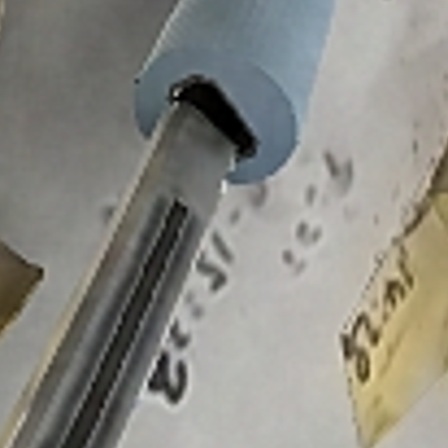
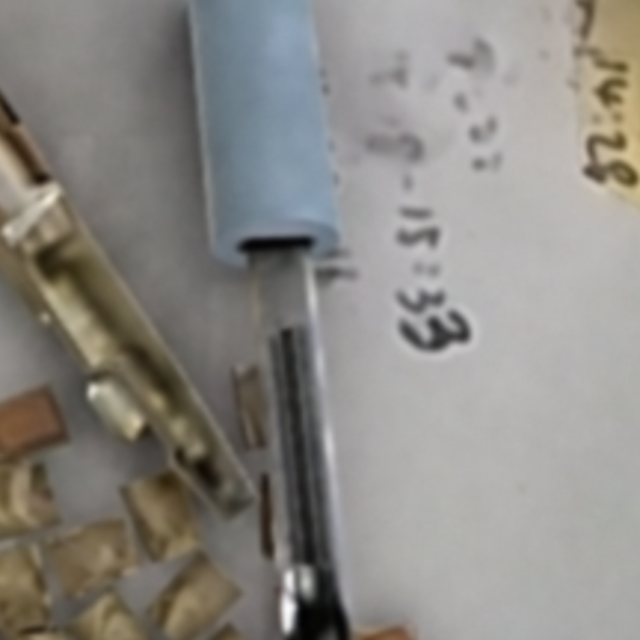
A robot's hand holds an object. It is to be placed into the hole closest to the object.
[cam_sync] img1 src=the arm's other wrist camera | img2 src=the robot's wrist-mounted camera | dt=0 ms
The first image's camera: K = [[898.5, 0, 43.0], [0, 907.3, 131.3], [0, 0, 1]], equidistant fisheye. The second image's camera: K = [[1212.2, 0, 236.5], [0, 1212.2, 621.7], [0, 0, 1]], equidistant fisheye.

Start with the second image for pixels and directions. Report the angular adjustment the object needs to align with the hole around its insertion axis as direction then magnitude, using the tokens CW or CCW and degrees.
CW 11
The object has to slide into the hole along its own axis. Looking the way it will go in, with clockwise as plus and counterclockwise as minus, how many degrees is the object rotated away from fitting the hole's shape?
-11°
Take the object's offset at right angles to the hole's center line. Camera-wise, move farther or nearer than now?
Nearer
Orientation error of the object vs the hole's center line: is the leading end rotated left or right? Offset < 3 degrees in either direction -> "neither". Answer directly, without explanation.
neither
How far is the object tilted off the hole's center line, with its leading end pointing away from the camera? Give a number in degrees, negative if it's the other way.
-1
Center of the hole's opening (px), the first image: [214, 120]
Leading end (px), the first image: [200, 134]
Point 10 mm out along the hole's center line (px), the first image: [190, 177]
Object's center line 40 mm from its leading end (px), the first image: [72, 420]
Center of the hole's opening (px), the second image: [276, 244]
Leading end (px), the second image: [278, 255]
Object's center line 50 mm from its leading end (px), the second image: [311, 568]
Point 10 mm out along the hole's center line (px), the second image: [282, 303]
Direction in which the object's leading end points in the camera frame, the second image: [-0.09, -0.99, 0.08]
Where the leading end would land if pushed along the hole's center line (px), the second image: [278, 249]
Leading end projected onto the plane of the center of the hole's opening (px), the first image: [202, 129]
